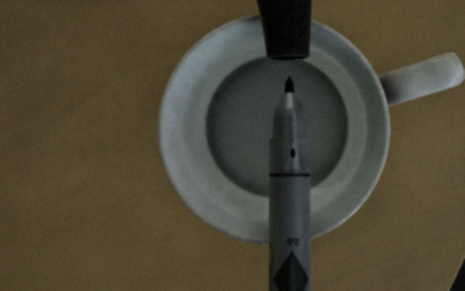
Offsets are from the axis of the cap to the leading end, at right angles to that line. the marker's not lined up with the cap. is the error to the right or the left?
to the right
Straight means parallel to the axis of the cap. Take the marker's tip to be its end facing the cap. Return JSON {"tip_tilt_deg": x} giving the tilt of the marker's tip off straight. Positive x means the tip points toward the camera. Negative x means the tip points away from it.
{"tip_tilt_deg": -7}
